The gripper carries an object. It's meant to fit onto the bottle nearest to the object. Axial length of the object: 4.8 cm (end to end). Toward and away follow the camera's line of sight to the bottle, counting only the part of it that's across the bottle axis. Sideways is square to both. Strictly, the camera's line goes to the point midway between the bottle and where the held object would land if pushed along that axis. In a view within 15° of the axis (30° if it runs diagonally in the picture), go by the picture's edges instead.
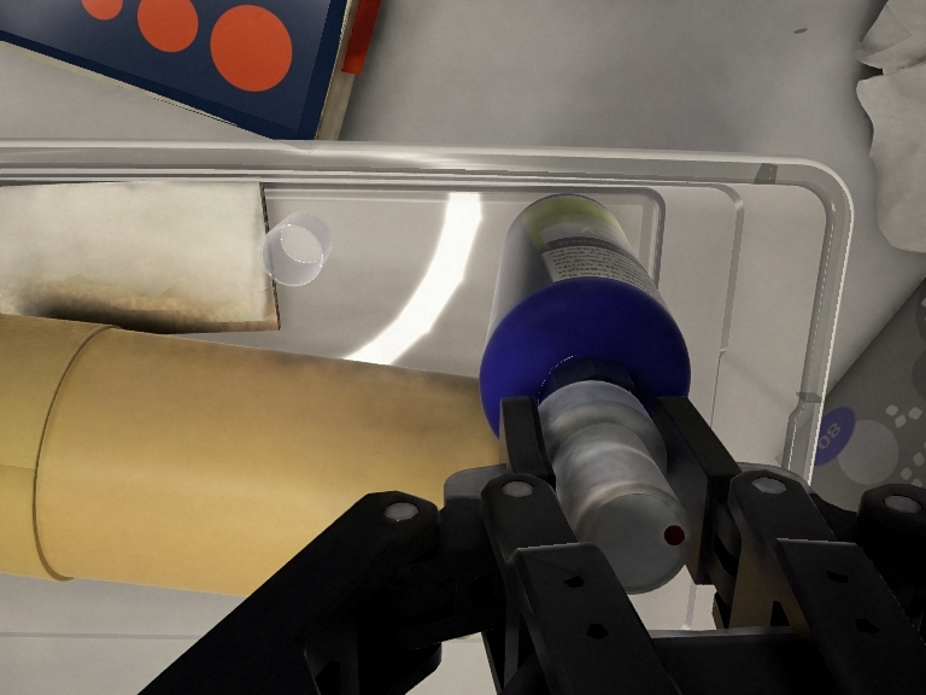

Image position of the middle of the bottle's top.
(597,422)
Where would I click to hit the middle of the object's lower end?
(588,442)
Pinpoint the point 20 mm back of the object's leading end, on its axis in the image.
(608,476)
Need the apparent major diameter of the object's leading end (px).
130
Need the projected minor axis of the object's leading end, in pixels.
122
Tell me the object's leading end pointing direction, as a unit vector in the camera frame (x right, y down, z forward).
[-0.03, -0.21, 0.98]
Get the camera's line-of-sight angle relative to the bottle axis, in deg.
26
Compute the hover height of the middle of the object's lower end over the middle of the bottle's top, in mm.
2.2
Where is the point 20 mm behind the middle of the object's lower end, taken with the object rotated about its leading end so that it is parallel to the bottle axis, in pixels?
(604,488)
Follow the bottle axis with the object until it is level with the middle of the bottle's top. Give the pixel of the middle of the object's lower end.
(587,438)
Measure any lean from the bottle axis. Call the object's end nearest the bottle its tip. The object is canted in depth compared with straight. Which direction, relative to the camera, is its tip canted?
Away from the camera
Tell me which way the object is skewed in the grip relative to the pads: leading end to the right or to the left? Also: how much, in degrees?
0°
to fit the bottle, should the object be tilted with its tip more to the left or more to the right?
right
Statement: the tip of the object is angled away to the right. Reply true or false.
false
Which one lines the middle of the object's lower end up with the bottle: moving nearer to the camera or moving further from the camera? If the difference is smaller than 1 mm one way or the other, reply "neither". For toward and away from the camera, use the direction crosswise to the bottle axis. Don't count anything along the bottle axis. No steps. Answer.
nearer
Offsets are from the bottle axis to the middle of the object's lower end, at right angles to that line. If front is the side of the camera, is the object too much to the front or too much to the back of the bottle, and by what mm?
Too much to the back, 2.7 mm.
